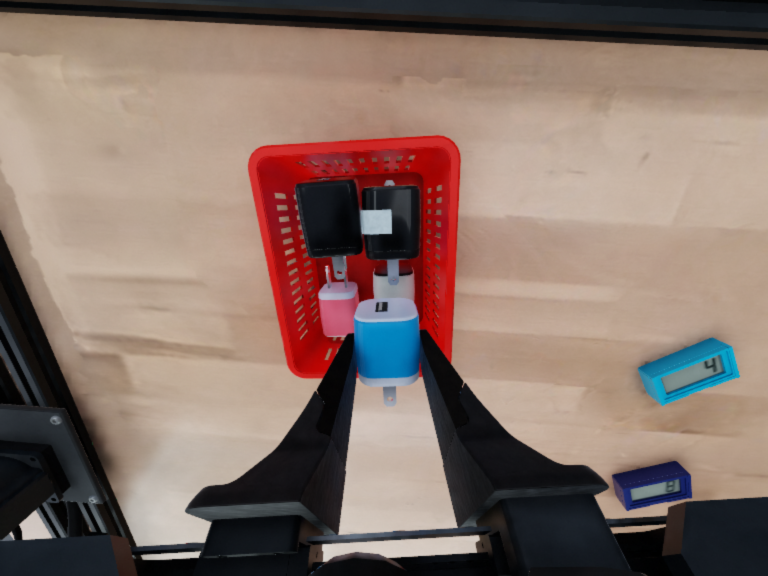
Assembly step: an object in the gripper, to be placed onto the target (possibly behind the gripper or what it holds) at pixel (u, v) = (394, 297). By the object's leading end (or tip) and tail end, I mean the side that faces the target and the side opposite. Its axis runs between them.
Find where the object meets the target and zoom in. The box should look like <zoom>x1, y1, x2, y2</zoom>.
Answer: <zoom>300, 220, 460, 380</zoom>
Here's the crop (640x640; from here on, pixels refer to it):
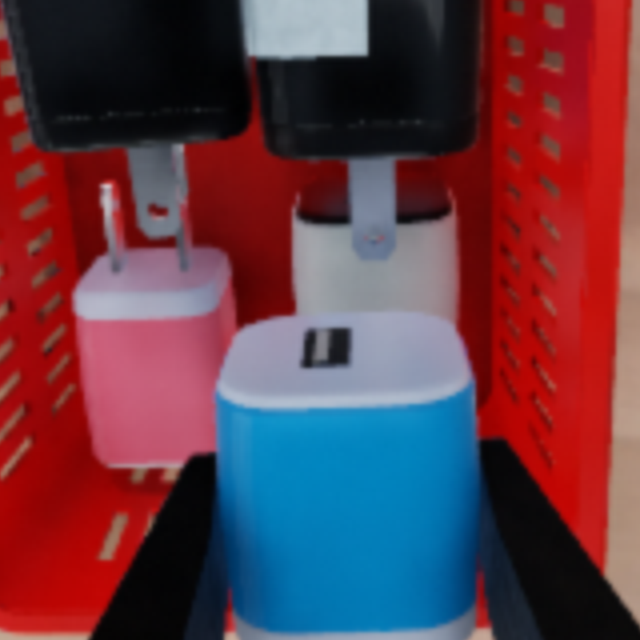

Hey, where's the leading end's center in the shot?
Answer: [351, 423]

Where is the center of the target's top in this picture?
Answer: [376, 308]

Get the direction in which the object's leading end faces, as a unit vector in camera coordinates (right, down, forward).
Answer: [0.02, -0.30, 0.95]

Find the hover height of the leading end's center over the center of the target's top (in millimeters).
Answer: 39.9 mm

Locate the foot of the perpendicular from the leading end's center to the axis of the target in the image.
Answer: [375, 418]

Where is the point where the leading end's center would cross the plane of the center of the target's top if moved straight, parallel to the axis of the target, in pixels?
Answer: [356, 312]

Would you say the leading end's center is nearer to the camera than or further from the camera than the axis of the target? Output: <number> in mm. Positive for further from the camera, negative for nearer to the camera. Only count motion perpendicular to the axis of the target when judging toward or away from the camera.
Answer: 0.9

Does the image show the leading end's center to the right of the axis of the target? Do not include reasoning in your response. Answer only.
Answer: no

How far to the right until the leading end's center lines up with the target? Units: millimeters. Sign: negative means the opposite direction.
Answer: 3.3
